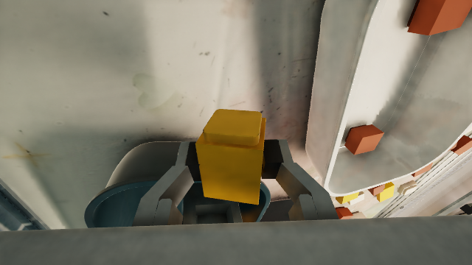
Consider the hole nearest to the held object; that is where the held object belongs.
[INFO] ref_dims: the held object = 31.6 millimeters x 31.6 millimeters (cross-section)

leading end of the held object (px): (235, 180)
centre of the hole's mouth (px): (215, 221)
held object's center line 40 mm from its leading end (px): (234, 126)
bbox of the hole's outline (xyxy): [195, 203, 237, 244]
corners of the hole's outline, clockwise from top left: (195, 205), (230, 203), (237, 239), (196, 244)
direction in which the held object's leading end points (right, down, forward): [0.01, 0.85, 0.53]
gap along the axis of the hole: 64 mm
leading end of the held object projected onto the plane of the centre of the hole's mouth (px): (217, 229)
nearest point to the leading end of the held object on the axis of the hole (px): (231, 171)

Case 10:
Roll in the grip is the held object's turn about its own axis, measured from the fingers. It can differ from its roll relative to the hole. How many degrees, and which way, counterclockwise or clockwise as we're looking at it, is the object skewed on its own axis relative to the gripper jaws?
12 degrees clockwise

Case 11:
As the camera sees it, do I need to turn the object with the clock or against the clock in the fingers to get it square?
against

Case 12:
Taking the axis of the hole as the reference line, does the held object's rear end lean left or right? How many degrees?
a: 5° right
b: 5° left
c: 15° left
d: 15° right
c

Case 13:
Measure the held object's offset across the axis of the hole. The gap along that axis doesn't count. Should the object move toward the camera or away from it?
away

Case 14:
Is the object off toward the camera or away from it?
toward

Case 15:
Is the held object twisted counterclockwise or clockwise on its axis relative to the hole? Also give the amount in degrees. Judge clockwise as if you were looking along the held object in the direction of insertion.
clockwise, 23°

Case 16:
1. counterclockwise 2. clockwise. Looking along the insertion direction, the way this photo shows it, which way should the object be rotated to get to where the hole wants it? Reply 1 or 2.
1

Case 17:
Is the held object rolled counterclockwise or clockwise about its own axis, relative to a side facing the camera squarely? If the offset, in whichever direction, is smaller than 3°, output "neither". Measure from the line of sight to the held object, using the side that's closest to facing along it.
clockwise
